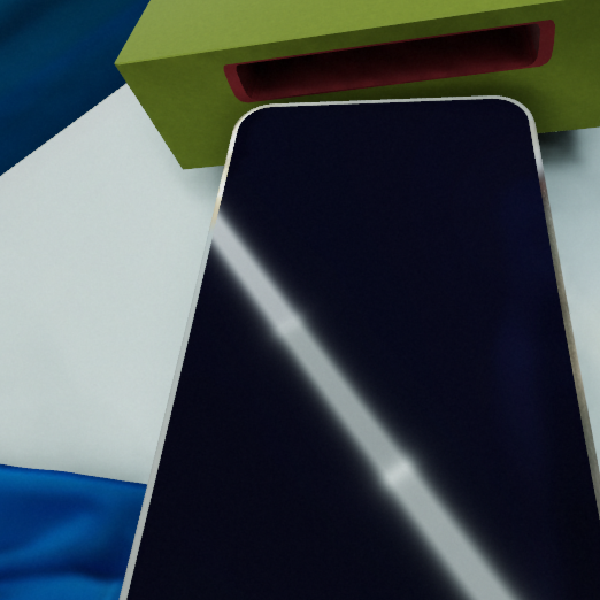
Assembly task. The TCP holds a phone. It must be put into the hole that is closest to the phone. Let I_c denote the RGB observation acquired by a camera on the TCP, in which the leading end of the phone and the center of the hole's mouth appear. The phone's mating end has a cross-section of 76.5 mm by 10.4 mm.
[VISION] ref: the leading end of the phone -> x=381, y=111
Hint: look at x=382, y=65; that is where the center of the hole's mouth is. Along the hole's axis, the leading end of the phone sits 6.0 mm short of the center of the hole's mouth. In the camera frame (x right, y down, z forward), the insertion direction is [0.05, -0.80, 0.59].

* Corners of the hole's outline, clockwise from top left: x=233, y=65, x=541, y=22, x=537, y=65, x=248, y=101
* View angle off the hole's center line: 34.2°
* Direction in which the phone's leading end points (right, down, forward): [0.05, -0.85, 0.52]
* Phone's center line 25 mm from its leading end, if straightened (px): x=378, y=179
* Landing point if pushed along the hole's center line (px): x=381, y=97
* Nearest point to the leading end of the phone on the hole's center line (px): x=381, y=79

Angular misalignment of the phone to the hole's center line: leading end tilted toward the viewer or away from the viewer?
Toward

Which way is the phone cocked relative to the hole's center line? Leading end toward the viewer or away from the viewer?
Toward

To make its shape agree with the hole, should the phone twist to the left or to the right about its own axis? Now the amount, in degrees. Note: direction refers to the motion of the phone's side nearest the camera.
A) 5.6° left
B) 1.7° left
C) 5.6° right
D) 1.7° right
A

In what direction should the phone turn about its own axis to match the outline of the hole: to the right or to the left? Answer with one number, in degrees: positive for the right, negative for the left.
-5.6

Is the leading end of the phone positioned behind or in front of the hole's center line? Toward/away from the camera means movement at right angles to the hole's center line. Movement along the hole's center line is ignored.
Behind

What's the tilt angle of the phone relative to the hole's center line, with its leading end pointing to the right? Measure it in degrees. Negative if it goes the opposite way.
-0.4
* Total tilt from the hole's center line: 5.0°
